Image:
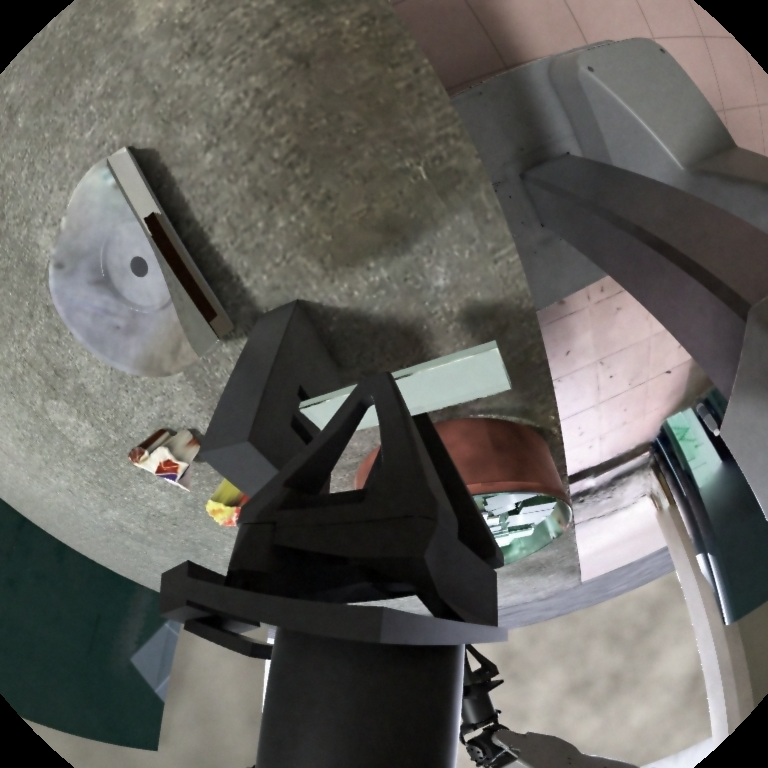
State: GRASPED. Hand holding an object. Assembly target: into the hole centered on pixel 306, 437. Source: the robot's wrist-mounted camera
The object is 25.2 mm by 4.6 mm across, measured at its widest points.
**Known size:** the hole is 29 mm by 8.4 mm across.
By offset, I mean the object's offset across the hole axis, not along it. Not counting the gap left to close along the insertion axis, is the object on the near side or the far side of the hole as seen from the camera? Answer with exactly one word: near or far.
far
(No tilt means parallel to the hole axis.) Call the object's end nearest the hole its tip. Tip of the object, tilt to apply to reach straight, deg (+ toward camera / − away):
12°
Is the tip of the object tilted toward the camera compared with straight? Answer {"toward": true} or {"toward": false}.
{"toward": false}
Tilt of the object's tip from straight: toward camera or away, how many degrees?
Away, 12°
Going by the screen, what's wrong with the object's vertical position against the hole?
It's high
